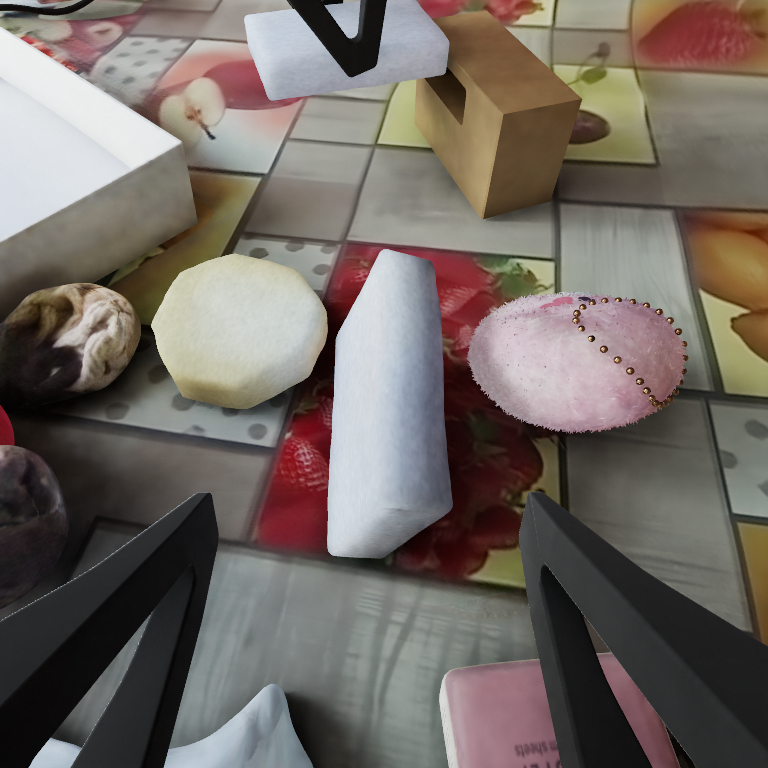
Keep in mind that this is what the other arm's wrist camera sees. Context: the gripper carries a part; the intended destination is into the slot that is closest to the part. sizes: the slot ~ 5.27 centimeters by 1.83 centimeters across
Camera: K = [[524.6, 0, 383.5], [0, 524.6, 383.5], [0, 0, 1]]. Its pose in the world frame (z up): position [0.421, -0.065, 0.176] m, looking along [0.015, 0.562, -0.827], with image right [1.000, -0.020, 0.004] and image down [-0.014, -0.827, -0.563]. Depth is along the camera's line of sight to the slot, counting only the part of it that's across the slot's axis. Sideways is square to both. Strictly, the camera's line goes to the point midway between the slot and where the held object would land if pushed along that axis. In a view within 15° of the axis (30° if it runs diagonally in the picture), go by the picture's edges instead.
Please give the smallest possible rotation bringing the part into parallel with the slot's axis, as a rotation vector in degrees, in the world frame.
[0, -1, 0]
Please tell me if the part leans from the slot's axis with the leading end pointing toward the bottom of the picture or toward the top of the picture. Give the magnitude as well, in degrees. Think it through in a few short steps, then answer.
Leading end at (430, 33)
50 mm back along its center line: (335, 46)
If it were straight, that would be at (335, 48)
The difference has a component of 2.5 px toward the top of the picture
At about 2.43 px/mm, that's 2.5 / 2.43 = 1.0 mm
Its back end leans asin(1.0 / 50) = 1° that way, so its leading end points toward the bottom of the picture
So: 1° down
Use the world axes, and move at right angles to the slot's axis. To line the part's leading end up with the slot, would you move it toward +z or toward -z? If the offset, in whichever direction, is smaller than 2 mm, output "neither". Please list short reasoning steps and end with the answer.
Move toward the bottom of the picture ≈ 22.3 mm, along [0.14, -0.42, -0.90]
Move away from the viewer ≈ -10.5 mm, along [-0.28, 0.85, -0.44]
z: 22.3 × -0.9 + -10.5 × -0.44 = -15.4 mm
So: -z
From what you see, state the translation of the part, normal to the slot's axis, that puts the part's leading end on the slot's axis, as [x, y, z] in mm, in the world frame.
[6.0, -18.2, -15.5]
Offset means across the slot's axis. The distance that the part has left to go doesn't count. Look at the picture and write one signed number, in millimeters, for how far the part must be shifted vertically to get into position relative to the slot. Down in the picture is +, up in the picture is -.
+22.3 mm
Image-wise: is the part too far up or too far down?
Too far up
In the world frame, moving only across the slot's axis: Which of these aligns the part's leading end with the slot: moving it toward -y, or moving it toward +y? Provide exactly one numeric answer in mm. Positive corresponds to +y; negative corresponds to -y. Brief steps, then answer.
Move toward the bottom of the picture ≈ 22.3 mm, along [0.14, -0.42, -0.90]
Move away from the viewer ≈ -10.5 mm, along [-0.28, 0.85, -0.44]
y: 22.3 × -0.42 + -10.5 × 0.85 = -18.3 mm
So: -18.3
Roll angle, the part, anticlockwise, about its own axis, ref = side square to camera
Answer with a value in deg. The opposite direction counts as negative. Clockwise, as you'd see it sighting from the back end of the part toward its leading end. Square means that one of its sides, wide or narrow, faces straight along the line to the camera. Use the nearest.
-25
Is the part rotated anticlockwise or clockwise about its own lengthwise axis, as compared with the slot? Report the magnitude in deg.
2° clockwise
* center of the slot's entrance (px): (443, 83)
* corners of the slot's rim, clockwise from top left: (425, 41), (467, 89), (462, 127), (423, 77)
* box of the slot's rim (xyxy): [423, 41, 467, 127]
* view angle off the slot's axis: 67°
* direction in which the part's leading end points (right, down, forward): [0.94, -0.26, 0.20]
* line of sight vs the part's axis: 68°
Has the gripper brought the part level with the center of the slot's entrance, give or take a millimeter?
yes
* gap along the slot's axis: 0.9 mm
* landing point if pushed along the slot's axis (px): (431, 33)
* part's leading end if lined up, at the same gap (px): (441, 83)
